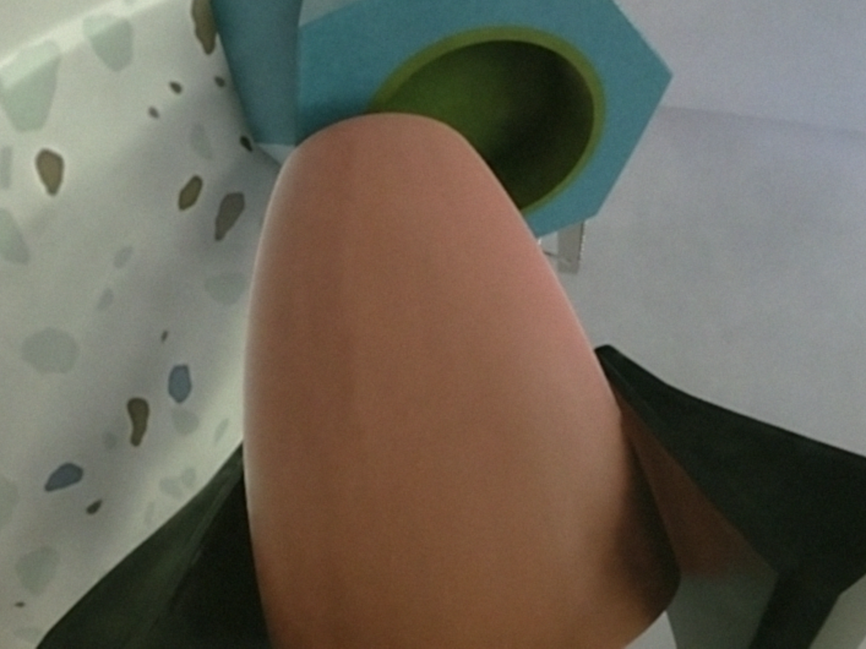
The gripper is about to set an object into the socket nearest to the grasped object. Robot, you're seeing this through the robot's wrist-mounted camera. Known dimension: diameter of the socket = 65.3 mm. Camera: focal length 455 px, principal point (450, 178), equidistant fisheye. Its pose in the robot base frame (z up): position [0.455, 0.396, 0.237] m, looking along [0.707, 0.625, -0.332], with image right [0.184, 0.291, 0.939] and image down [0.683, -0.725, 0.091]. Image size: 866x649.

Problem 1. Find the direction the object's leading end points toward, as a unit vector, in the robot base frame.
[-0.18, 0.86, -0.48]

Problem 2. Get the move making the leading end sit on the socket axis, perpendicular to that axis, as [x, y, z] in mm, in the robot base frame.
[4.8, 15.5, 27.5]

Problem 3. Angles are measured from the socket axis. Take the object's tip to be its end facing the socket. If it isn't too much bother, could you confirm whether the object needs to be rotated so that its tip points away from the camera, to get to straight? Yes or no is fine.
Yes

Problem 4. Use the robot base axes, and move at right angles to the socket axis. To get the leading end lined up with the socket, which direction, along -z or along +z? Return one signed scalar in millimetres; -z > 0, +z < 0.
-27.5
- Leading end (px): (377, 180)
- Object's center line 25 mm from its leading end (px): (392, 265)
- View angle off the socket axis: 43°
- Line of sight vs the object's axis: 54°
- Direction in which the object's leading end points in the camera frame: [-0.23, -0.79, 0.57]
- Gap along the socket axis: 6.5 mm
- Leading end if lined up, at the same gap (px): (494, 160)
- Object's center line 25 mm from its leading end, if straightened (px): (388, 255)
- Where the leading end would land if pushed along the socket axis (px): (375, 164)
